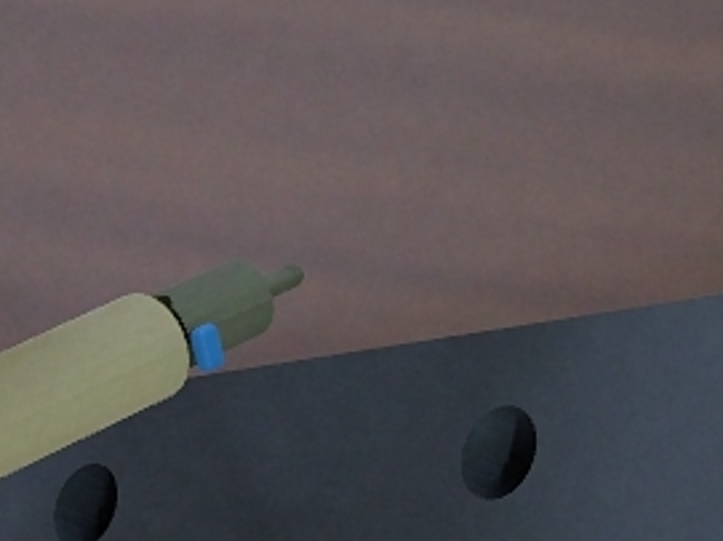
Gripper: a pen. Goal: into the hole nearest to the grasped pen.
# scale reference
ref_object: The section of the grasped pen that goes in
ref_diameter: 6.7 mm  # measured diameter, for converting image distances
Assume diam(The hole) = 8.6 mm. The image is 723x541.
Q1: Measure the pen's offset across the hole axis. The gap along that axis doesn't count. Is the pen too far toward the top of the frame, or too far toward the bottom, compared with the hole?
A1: Too far toward the top
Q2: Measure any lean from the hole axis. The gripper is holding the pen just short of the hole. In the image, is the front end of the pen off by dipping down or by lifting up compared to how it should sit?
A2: up
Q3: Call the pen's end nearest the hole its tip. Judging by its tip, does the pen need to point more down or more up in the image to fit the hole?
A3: down
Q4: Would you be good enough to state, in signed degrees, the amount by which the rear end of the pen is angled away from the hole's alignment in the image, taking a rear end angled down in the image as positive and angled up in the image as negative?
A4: +33°
